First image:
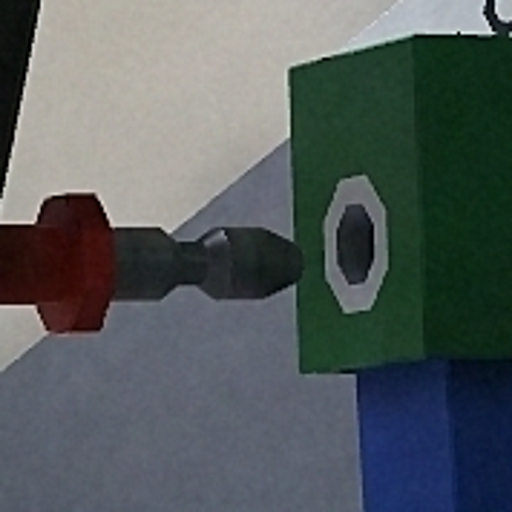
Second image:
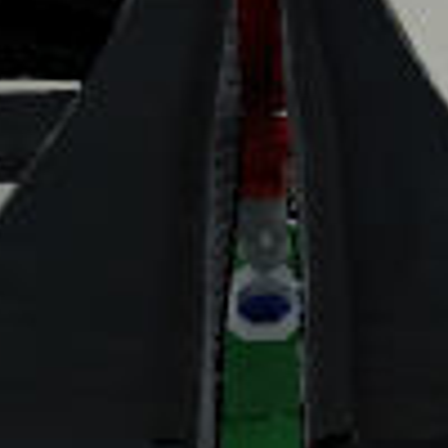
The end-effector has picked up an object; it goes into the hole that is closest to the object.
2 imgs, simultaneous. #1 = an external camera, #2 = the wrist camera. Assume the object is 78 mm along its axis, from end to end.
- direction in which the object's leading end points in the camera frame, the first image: [0.91, 0.02, 0.41]
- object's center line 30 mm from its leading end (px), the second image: (258, 86)
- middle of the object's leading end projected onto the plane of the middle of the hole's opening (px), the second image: (265, 291)
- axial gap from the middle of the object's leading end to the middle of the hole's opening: 5.2 mm
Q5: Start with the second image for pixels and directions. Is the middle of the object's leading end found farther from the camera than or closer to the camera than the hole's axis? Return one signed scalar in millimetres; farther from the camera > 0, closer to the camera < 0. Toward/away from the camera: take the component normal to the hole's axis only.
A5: 1.6
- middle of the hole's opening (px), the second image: (264, 302)
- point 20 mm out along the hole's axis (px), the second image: (258, 196)
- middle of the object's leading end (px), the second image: (264, 265)
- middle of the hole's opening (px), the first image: (356, 243)
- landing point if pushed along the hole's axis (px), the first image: (355, 263)
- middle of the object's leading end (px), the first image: (298, 263)
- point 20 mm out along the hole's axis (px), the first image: (134, 242)
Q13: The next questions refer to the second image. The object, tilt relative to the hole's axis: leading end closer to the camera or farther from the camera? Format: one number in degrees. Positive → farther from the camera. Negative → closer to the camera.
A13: 0
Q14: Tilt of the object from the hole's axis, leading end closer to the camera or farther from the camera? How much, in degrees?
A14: 0°
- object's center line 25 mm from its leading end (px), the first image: (13, 264)
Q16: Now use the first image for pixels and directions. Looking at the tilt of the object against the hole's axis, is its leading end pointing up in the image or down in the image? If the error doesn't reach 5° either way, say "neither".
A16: neither
